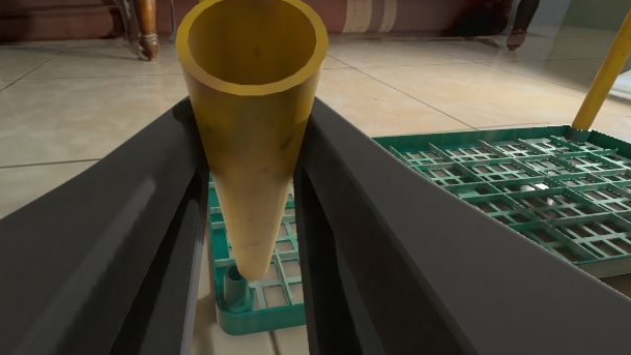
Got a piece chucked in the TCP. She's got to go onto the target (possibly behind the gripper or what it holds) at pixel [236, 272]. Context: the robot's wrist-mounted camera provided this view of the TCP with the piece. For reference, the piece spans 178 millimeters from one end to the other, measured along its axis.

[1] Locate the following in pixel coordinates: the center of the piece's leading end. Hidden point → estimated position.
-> (253, 263)
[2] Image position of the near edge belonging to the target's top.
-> (236, 283)
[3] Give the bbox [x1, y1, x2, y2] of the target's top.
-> [224, 263, 248, 283]
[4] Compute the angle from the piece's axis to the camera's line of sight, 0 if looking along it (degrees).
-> 9
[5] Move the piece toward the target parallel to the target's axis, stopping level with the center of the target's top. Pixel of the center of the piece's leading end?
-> (252, 274)
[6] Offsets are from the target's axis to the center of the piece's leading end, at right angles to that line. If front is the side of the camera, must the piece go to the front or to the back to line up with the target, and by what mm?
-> To the back, 1.4 mm.
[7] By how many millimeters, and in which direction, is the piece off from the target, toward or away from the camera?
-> 1.4 mm toward the camera
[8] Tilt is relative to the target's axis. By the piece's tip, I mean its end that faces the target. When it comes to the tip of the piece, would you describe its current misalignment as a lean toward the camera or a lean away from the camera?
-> Away
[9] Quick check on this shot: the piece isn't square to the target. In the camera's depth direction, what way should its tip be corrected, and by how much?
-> Toward the camera, 33°
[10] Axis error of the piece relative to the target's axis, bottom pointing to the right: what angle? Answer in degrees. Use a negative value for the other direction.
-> 1
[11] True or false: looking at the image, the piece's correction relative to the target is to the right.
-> False
